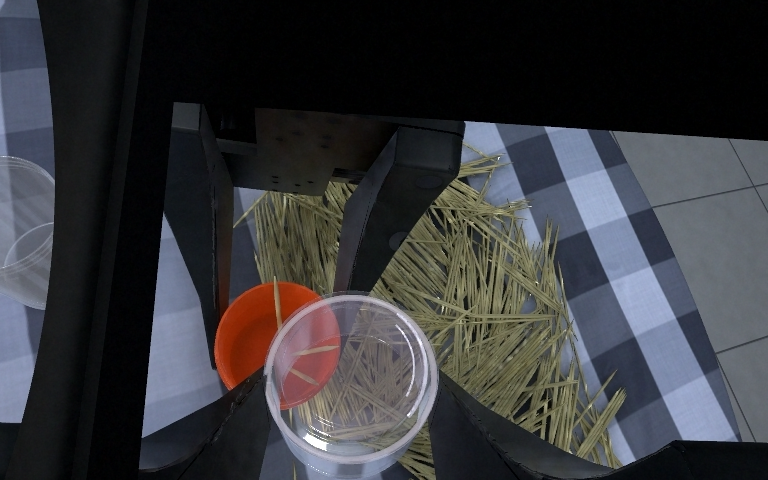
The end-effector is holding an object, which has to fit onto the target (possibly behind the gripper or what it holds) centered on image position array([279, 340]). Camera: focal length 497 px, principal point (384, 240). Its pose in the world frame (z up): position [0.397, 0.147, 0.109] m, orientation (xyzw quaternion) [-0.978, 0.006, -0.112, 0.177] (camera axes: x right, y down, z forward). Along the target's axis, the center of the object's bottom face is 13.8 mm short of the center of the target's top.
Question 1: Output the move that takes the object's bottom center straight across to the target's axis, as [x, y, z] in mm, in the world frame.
[-23.0, 22.1, 0.0]
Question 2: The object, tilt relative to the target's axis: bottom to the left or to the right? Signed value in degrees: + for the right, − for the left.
8
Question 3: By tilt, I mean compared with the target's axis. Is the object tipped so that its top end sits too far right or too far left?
left
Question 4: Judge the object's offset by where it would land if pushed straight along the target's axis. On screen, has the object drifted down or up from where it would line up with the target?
Down
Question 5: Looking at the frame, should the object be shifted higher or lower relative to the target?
Higher
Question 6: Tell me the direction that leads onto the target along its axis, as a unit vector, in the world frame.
[0.00, 0.00, -1.00]
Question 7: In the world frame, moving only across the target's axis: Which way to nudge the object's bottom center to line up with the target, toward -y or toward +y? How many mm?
+y, 22.1 mm
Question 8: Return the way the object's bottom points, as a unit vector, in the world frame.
[0.13, -0.25, -0.96]
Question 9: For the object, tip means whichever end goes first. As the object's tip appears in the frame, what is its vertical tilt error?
Tip tilted down
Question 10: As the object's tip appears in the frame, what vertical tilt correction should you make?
Tip tilted up
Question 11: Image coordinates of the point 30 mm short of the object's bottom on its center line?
(352, 367)
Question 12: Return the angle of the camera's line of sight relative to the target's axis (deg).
9°
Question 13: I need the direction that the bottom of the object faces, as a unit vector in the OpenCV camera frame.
[-0.07, 0.57, 0.82]
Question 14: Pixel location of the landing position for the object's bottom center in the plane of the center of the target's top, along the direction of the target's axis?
(344, 402)
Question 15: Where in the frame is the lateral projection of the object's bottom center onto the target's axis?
(280, 334)
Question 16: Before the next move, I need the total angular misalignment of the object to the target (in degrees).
16°
